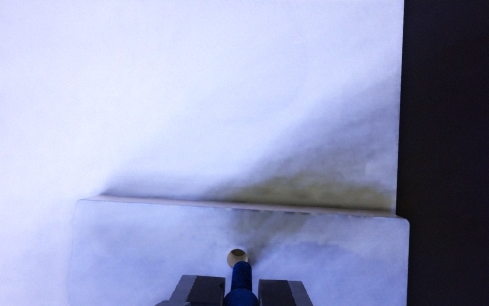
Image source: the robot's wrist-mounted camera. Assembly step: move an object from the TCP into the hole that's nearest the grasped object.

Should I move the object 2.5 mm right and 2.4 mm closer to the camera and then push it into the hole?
Not yet. That move goes the wrong way. Tilt the object's tail end 7 degrees closer to the camera, pivoting on its leading end. Move the object 2.5 mm left and 2.4 mm closer to the camera. Then guide it straight in.
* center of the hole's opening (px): (237, 259)
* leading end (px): (242, 269)
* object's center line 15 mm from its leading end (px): (241, 294)
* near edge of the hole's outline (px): (238, 249)
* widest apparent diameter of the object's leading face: 19 px
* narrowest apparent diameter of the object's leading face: 18 px
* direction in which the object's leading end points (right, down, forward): [0.01, -0.11, 0.99]
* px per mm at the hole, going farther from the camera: 2.3
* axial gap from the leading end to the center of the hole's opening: 3.6 mm
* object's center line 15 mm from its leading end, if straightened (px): (241, 289)
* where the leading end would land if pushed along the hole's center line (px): (242, 265)
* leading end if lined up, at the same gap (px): (236, 262)
